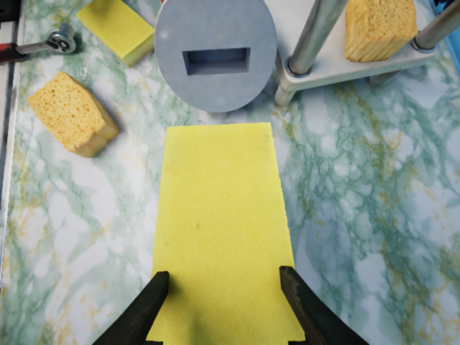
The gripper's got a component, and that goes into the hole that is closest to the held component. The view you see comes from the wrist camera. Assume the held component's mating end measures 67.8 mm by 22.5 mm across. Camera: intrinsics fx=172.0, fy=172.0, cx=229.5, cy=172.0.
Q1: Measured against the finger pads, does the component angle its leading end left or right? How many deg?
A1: Left, 1°
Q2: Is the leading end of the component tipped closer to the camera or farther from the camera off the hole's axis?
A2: Closer
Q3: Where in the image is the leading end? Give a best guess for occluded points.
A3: [219, 132]
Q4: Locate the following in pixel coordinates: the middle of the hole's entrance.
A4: [217, 62]
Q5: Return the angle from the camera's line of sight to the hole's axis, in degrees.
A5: 23°
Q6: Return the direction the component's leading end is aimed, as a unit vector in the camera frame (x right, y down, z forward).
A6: [-0.05, -0.94, 0.34]
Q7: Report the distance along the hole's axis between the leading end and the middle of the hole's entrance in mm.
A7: 109 mm
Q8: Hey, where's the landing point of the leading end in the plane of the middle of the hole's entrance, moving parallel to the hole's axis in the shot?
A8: [216, 62]
